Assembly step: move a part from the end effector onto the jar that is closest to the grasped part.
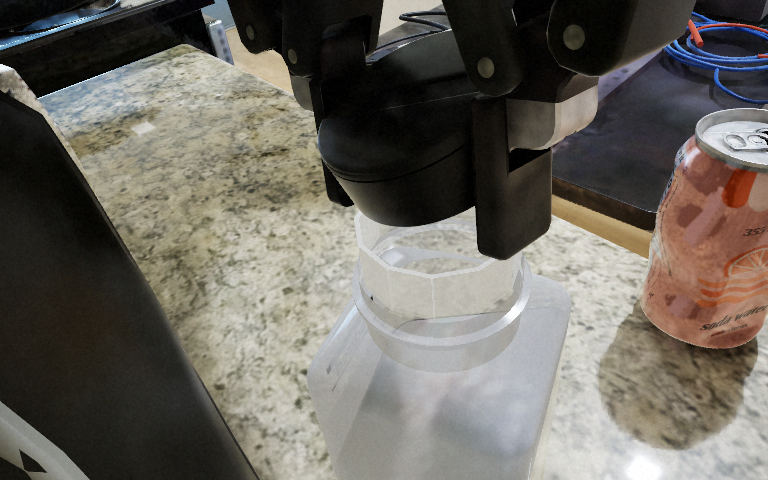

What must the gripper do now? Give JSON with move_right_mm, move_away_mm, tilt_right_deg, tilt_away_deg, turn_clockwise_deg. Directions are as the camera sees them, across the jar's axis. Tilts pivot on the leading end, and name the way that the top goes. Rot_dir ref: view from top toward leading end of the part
{"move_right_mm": -1.5, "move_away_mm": -7.7, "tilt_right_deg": 21, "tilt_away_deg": 5, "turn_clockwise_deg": 0}
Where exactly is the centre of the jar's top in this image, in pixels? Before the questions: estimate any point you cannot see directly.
(437, 218)
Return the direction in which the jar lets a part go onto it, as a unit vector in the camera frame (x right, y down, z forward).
[0.10, 0.76, 0.65]
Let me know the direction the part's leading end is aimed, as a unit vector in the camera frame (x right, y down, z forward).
[0.45, 0.63, 0.63]
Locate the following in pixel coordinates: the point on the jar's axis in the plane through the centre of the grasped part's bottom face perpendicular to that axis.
(434, 169)
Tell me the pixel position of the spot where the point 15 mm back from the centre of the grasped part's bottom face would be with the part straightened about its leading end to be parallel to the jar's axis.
(437, 102)
